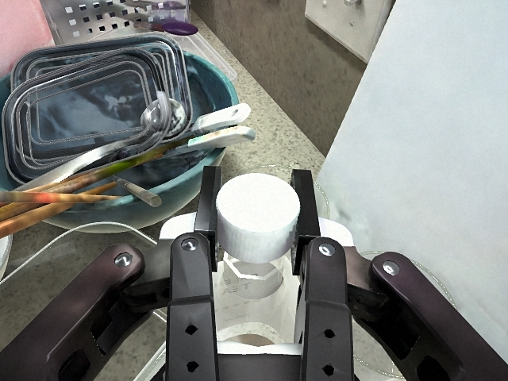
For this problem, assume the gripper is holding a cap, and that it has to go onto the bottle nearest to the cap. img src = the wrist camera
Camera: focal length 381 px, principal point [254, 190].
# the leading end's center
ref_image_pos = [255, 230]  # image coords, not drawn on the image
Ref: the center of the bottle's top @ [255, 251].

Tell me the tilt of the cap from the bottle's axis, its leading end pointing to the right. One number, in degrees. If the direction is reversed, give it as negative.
-0.7

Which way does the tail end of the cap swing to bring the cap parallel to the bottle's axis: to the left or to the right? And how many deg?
0.7° left

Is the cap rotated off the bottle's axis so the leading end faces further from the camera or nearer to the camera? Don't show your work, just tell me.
Nearer

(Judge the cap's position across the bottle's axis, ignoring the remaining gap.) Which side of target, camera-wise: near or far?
Far.

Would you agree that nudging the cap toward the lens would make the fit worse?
No
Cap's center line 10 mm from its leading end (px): [257, 213]
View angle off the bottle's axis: 32.3°
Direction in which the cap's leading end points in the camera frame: [-0.06, 0.72, 0.69]
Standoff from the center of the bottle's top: 7 mm
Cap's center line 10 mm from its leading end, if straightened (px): [256, 215]
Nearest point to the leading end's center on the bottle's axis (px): [255, 241]
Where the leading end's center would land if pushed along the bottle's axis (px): [254, 241]
